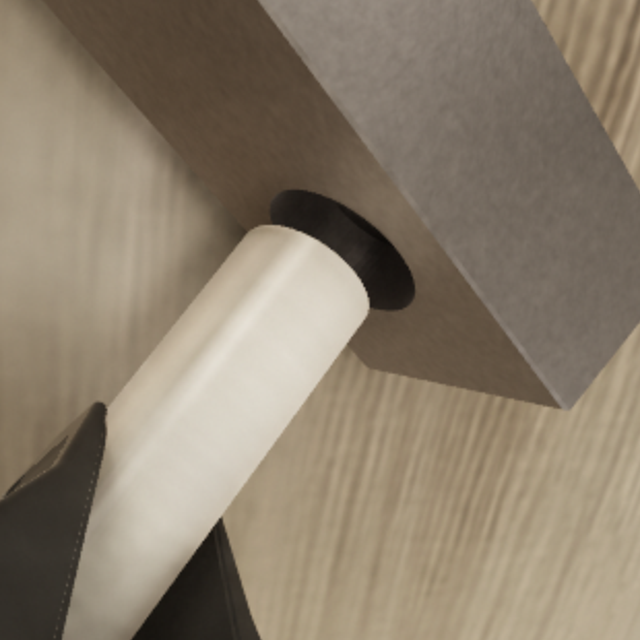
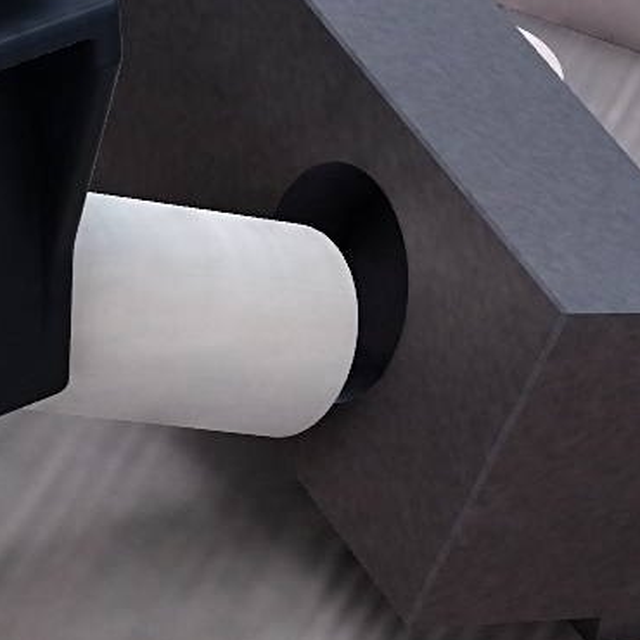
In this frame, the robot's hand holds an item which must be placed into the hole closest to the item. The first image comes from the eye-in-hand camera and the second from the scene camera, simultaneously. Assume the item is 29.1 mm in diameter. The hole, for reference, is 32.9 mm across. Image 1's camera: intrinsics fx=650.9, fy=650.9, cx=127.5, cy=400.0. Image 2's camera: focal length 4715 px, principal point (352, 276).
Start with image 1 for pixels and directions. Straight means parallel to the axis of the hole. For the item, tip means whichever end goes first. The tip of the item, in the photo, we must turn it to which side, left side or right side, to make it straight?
right

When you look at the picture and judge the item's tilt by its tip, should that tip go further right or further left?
The tip should go further right.

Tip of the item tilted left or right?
Left

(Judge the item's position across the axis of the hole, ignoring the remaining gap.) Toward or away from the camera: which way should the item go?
Toward the camera

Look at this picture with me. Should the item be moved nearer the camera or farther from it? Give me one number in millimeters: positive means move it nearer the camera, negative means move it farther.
+7.2 mm

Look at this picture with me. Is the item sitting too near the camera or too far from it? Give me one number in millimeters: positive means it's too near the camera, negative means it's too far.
-7.2 mm

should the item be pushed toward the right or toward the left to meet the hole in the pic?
toward the right

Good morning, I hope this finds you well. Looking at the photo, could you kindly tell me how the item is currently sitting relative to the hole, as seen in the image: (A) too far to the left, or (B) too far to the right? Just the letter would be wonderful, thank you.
A

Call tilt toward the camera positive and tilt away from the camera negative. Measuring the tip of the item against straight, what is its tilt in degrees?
-7°

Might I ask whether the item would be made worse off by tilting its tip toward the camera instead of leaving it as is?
No

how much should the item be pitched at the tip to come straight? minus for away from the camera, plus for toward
+7°
